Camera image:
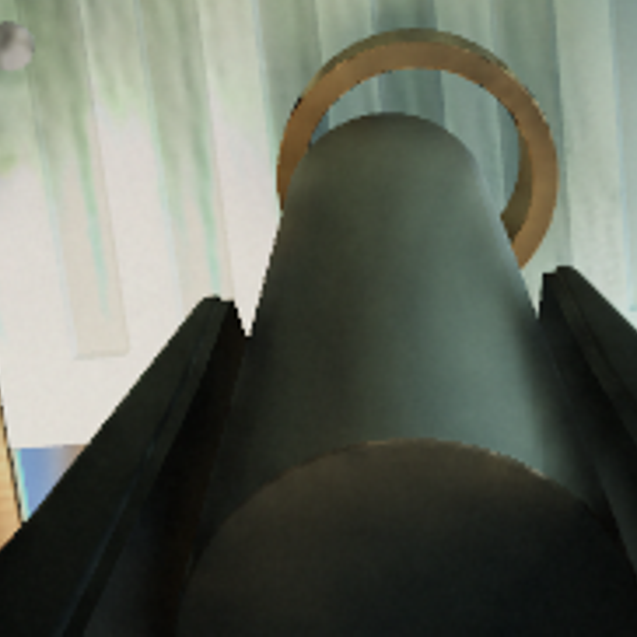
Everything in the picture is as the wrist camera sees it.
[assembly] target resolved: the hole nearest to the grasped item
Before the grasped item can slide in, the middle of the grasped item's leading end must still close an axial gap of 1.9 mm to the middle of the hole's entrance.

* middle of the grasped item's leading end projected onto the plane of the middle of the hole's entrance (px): (388, 207)
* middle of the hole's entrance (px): (417, 181)
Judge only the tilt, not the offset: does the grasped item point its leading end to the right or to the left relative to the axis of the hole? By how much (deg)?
left, 1°
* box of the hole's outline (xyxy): [303, 68, 530, 288]
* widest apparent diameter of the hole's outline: 229 px
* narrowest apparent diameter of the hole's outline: 220 px
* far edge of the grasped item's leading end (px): (393, 308)
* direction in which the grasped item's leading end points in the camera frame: [0.01, -0.18, 0.98]
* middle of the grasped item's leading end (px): (388, 211)
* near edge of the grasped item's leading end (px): (382, 111)
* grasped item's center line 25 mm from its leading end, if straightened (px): (388, 274)
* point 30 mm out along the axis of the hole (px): (425, 251)
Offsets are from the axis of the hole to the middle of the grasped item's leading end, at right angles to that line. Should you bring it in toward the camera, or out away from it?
In toward the camera
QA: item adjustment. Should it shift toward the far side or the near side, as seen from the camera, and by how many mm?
Near side, 3.6 mm
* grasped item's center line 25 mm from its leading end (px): (391, 276)
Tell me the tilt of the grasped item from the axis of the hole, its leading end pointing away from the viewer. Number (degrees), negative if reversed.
-1
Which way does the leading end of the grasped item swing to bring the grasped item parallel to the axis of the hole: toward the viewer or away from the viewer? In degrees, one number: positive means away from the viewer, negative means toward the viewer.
+1
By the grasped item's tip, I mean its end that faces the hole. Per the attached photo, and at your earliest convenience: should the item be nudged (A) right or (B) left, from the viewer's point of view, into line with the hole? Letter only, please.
A
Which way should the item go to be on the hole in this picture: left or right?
right
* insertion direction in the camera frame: [0.02, -0.17, 0.99]
